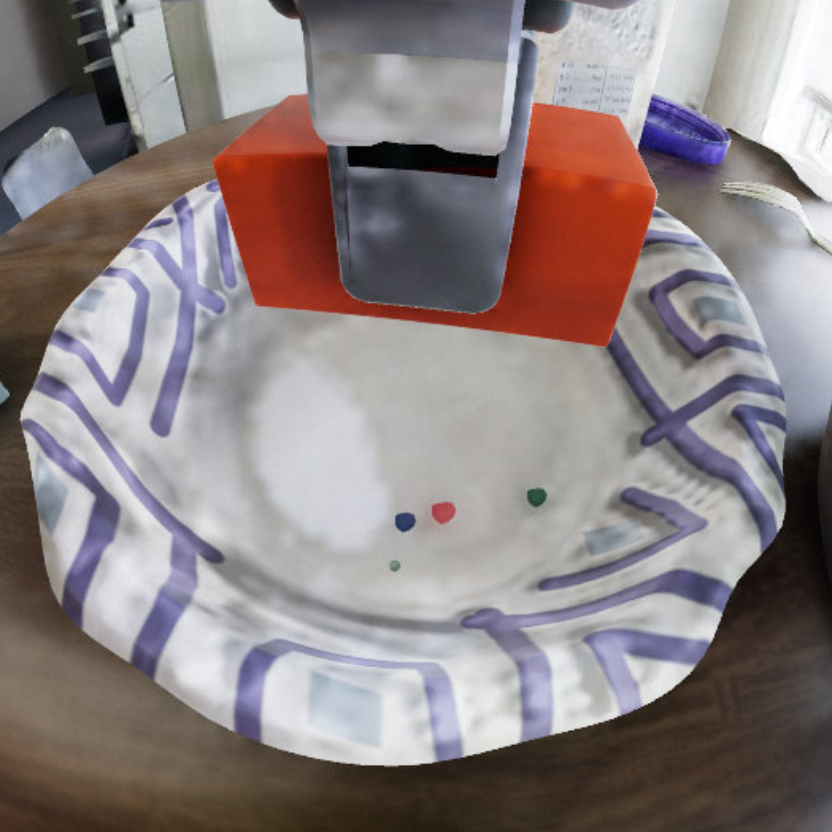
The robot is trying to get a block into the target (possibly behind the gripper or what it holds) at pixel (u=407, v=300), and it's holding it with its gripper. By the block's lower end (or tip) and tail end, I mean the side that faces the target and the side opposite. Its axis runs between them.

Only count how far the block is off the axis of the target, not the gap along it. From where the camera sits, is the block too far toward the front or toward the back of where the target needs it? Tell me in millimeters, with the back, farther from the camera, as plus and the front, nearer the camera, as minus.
+2.4 mm
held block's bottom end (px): (437, 270)
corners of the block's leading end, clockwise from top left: (308, 219), (592, 246), (608, 350), (253, 308)
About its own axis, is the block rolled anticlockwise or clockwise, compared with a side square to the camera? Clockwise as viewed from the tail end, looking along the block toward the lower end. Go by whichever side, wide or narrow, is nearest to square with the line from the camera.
clockwise
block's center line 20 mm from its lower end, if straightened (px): (444, 169)
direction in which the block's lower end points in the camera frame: [0.06, 0.62, 0.78]
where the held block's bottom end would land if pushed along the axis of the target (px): (435, 293)
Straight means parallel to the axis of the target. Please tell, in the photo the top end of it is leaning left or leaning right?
left
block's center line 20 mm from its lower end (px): (438, 169)
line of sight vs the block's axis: 53°
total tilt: 3°
